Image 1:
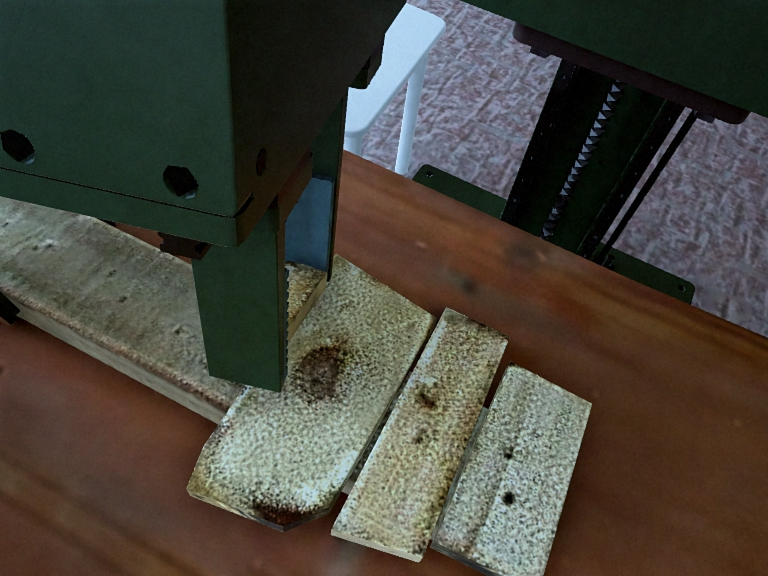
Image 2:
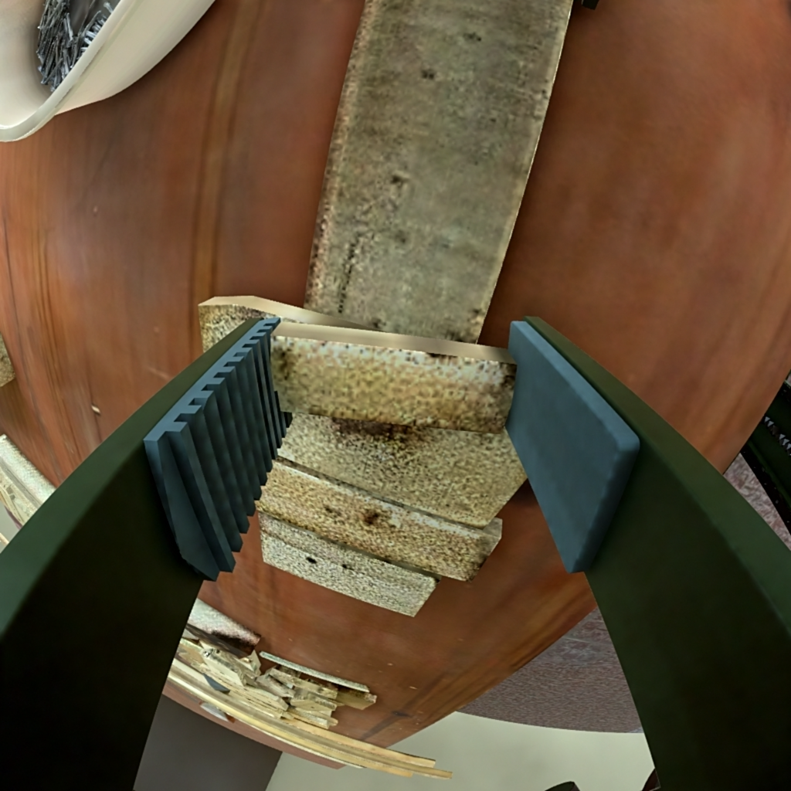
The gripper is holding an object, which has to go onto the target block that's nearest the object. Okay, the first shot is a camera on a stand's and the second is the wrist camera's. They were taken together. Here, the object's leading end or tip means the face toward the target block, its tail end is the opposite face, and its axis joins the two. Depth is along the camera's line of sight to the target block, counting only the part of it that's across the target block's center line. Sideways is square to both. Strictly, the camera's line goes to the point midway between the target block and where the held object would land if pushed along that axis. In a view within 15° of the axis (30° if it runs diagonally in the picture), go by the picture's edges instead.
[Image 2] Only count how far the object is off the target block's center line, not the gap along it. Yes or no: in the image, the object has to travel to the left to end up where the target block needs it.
Yes
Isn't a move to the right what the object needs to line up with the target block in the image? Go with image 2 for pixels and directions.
No
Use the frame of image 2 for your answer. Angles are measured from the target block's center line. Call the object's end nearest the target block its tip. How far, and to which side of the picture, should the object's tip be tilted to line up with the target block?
13° to the right
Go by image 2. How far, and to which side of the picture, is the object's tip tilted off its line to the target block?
13° to the left
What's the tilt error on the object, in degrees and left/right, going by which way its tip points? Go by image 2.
13° left
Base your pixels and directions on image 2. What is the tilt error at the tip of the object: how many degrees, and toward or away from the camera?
8° away from the camera
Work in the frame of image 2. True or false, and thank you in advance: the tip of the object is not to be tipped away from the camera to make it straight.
True
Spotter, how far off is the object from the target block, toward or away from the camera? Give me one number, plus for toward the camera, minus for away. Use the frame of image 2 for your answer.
+24.8 mm
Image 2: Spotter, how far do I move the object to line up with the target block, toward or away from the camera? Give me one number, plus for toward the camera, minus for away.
-24.8 mm
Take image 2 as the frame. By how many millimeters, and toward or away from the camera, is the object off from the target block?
24.8 mm toward the camera.
